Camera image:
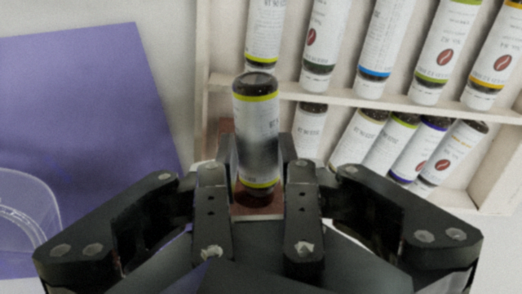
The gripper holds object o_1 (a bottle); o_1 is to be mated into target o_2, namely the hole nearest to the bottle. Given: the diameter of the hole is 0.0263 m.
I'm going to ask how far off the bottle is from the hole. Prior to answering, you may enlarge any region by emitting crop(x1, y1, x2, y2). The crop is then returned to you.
crop(190, 50, 380, 240)
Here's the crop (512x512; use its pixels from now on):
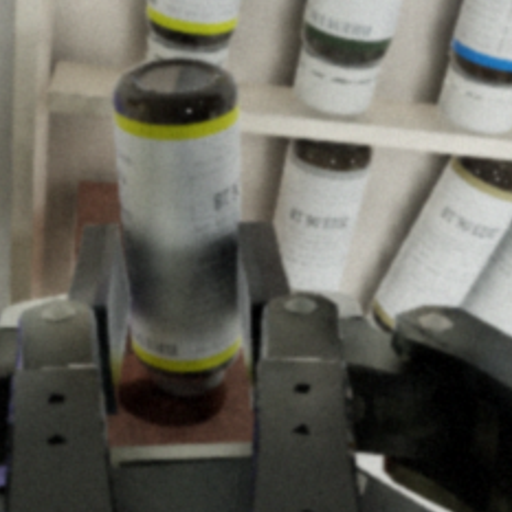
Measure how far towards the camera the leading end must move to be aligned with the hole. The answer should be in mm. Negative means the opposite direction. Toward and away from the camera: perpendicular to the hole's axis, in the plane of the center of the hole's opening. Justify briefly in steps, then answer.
Leading end at [188, 371], hole at [169, 386]
Gap along the axis ≈ 6.0 mm
Pushed straight in, it lands at [184, 392]
Its miss has a component of 3.7 px closer to the camera
Scale that way ≈ 2.93 px/mm
Offset = 3.7 / 2.93 = 1.3 mm
Answer: -1.3
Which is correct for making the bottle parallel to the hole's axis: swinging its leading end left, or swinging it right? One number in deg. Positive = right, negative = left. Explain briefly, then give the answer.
Leading end at [188, 371]
50 mm back along its center line: [179, 168]
If it were straight, that would be at [223, 173]
The difference has a component of 45.0 px left
At about 5.19 px/mm, that's 45.0 / 5.19 = 8.7 mm
Its back end leans asin(8.7 / 50) = 10° that way, so its leading end points right
Answer: -10
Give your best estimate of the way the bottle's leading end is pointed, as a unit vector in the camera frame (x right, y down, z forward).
[0.03, 0.85, 0.53]
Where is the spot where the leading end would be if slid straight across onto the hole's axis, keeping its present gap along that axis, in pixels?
[172, 365]
